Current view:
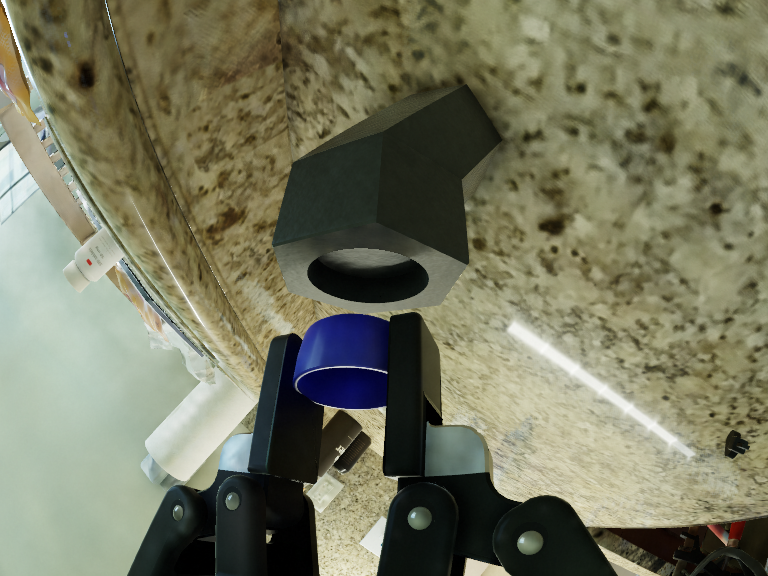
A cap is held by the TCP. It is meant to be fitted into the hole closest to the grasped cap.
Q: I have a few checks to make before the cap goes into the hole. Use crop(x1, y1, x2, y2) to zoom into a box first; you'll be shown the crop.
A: crop(250, 210, 480, 440)
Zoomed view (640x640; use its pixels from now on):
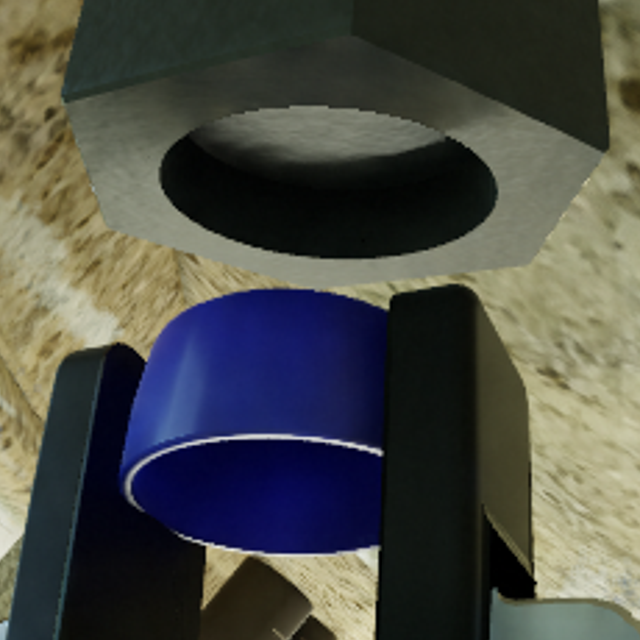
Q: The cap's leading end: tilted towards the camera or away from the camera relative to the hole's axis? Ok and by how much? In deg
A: away, 14°
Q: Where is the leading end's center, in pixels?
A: (294, 360)
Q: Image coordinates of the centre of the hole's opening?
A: (327, 195)
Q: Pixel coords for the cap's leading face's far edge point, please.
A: (291, 423)
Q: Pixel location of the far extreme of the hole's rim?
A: (320, 258)
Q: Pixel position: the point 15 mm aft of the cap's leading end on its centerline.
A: (284, 504)
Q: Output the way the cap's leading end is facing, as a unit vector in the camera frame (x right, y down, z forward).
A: [0.02, -0.79, 0.62]
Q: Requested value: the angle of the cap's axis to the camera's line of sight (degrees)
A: 61°
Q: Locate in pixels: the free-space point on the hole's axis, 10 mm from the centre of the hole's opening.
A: (320, 285)
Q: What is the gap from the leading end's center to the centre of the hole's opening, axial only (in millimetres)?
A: 17.9 mm
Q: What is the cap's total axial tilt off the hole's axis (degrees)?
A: 14°
